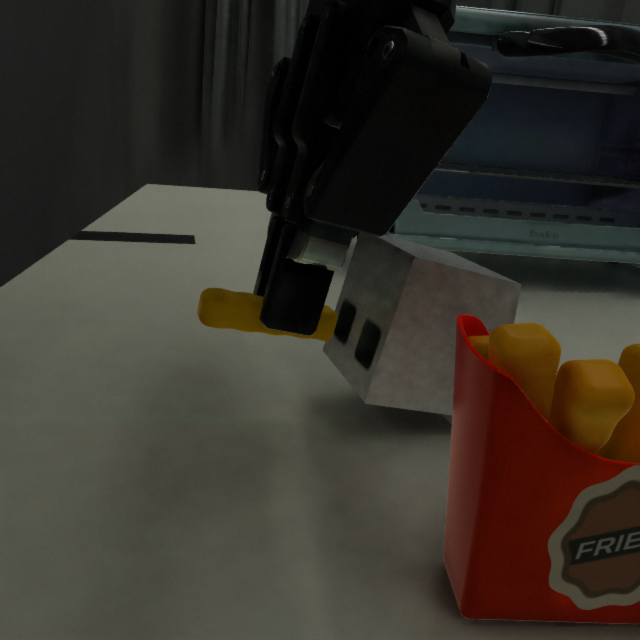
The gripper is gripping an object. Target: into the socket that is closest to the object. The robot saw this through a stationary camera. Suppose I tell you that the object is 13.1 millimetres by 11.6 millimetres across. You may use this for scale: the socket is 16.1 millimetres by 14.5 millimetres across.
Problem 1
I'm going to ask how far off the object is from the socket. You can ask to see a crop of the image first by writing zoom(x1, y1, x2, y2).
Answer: zoom(170, 230, 370, 430)
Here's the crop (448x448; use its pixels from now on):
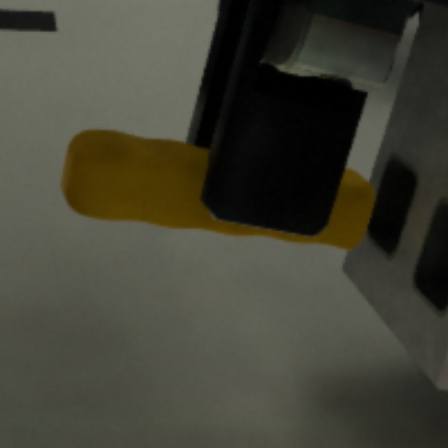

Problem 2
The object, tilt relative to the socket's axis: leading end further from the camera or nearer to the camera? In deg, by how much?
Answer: 0°

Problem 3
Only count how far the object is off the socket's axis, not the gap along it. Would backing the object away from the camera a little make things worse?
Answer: No

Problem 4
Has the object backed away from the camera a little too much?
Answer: No

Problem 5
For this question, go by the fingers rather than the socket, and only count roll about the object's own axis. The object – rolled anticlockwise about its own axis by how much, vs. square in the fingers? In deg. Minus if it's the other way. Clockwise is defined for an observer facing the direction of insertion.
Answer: -2

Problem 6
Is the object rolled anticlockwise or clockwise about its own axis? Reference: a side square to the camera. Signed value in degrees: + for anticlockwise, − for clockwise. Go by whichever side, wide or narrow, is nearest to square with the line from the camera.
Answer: -18

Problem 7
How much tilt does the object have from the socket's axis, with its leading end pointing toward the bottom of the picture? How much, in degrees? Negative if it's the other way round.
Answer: -3

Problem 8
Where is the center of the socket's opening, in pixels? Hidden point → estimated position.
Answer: (391, 205)

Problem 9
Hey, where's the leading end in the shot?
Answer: (364, 211)

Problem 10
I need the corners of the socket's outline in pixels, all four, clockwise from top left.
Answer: (390, 152), (419, 177), (392, 260), (365, 231)

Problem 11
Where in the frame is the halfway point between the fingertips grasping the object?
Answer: (252, 210)

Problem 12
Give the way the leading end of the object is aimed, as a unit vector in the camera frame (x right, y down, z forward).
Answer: [0.91, 0.13, 0.39]

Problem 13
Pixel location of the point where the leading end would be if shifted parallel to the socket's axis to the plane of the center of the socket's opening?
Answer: (406, 218)

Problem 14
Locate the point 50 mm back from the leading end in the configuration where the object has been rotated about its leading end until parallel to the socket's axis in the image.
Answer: (83, 157)
